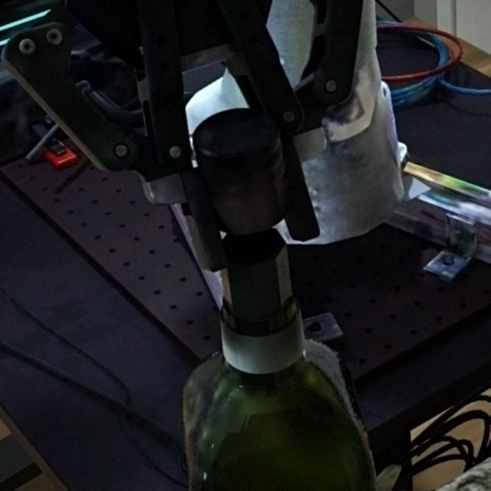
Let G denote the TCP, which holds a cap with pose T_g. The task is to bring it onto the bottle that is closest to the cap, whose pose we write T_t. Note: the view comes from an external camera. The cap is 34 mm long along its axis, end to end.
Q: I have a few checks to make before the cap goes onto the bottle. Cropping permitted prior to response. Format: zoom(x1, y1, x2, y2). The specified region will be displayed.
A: zoom(150, 90, 360, 300)
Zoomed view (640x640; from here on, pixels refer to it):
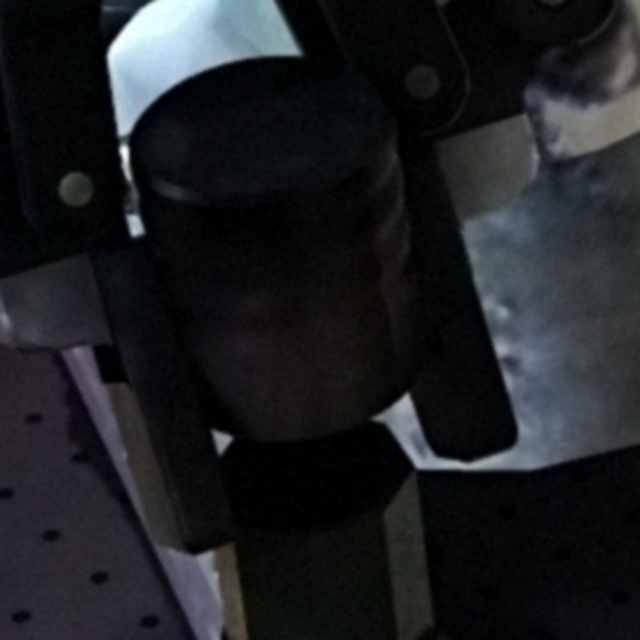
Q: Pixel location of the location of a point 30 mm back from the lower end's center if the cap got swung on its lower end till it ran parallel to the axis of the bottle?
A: (271, 152)
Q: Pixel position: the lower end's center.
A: (298, 362)
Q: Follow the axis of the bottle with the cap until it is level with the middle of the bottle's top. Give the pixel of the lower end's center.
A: (310, 455)
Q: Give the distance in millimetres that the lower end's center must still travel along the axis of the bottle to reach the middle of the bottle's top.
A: 14 mm
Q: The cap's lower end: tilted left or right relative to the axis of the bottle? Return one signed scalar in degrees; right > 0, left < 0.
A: +2
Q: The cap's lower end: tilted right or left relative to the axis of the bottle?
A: right
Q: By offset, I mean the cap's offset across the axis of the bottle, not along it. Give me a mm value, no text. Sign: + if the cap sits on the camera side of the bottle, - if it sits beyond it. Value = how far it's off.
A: -4
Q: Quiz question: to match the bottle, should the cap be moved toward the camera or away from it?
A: Toward it
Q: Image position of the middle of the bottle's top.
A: (308, 473)
